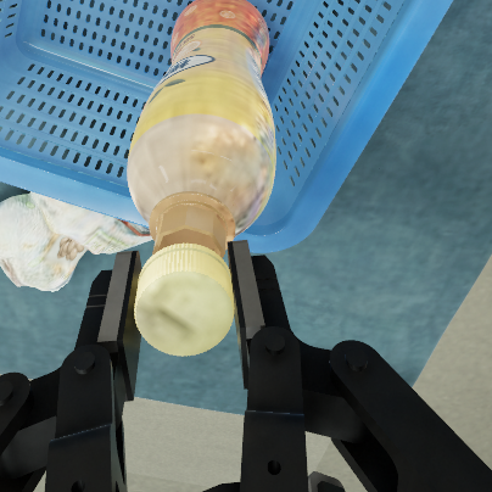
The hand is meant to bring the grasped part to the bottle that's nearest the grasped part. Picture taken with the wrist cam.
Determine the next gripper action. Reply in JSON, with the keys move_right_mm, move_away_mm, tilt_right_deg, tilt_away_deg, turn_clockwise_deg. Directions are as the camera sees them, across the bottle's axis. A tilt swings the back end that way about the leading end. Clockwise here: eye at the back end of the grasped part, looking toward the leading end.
{"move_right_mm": -0.4, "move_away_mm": -1.8, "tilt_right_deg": -4, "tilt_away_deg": 14, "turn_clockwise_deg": 0}

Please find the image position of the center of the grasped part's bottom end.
(185, 285)

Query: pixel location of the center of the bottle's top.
(188, 253)

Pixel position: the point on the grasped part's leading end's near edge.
(190, 242)

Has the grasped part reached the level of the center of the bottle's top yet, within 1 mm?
no

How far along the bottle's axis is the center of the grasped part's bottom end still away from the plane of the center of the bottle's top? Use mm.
12 mm

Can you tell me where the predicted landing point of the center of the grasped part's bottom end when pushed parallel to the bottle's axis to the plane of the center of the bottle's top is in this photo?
(189, 257)

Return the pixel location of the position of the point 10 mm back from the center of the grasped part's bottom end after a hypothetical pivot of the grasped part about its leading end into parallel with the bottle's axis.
(182, 312)

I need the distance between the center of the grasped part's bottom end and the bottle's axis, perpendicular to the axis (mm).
2 mm

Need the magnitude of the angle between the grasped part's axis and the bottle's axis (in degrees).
15 degrees
